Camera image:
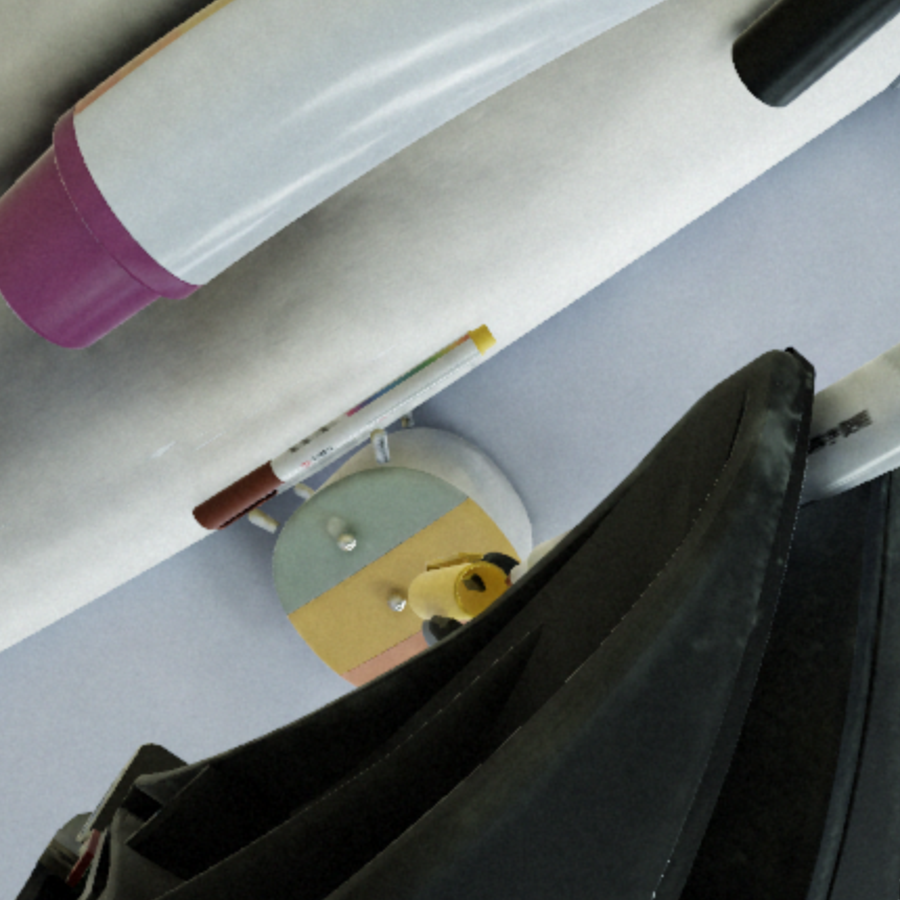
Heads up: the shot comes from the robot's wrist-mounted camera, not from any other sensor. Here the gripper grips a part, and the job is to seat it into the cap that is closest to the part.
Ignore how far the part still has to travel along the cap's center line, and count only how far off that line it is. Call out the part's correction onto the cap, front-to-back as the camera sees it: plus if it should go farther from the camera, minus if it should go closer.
-2.6 mm

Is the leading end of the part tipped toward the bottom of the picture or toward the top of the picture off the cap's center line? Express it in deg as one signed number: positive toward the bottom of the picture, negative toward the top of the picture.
6

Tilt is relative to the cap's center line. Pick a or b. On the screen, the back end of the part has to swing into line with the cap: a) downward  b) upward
a

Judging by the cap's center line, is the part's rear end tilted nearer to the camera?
no

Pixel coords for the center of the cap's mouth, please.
(482, 590)

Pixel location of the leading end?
(507, 582)

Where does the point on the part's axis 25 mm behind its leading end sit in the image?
(593, 549)

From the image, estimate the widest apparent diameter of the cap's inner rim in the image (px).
51

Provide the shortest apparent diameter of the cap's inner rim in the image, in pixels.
49

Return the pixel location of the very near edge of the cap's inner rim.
(458, 593)

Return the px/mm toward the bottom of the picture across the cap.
5.4

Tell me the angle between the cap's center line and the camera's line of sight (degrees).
17

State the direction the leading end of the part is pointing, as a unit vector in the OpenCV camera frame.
[-0.49, 0.49, 0.72]

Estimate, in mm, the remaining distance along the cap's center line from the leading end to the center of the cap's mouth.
6.6 mm

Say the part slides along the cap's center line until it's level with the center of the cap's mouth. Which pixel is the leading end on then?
(495, 584)
